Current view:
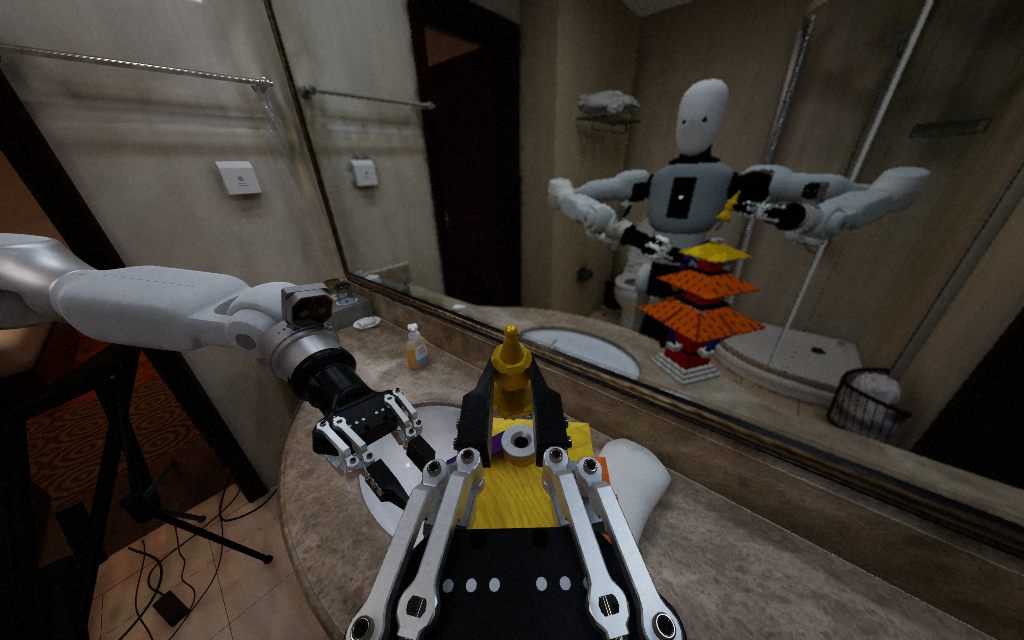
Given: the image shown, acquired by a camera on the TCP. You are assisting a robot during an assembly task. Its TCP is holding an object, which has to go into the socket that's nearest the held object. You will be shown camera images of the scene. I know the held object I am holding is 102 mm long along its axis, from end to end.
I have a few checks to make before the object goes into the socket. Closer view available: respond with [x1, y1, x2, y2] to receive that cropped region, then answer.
[470, 380, 570, 480]
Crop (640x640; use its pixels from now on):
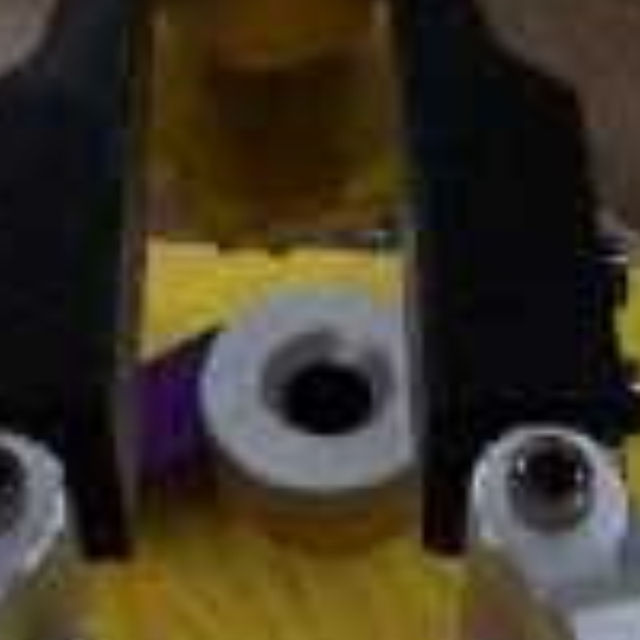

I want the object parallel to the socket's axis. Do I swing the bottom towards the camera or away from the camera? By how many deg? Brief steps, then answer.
If it were straight, the object would be seen about 45° from end-on
It's seen about 25° from end-on
Its top leans 45 - 25 = 20° towards the camera, so its bottom points away from the camera
Final answer: 20° towards

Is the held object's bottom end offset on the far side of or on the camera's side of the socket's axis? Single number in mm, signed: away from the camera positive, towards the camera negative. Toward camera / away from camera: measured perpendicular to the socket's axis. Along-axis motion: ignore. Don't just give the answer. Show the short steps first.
Bottom at [276, 244], socket at [327, 381]
Gap along the axis ≈ 15.5 mm
Pushed straight in, it lands at [281, 341]
Its miss has a component of 42.7 px away from the camera
Scale that way ≈ 6.72 px/mm
Offset = 42.7 / 6.72 = 6.4 mm
Final answer: 6.4

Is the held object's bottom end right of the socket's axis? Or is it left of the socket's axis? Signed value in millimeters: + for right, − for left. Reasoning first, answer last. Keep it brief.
Bottom at [276, 244], socket at [327, 381]
Gap along the axis ≈ 15.5 mm
Pushed straight in, it lands at [281, 341]
Its miss has a component of 44.2 px left
Scale that way ≈ 8.44 px/mm
Offset = 44.2 / 8.44 = 5.2 mm
Final answer: -5.2

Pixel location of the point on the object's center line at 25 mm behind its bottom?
[273, 140]

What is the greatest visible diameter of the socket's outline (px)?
125

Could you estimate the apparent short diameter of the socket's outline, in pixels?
100

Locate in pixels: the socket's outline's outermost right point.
[390, 379]

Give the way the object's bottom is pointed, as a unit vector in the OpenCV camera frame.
[0.01, 0.68, 0.73]

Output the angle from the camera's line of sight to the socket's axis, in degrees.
42

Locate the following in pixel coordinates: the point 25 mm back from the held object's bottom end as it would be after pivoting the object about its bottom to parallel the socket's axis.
[268, 76]
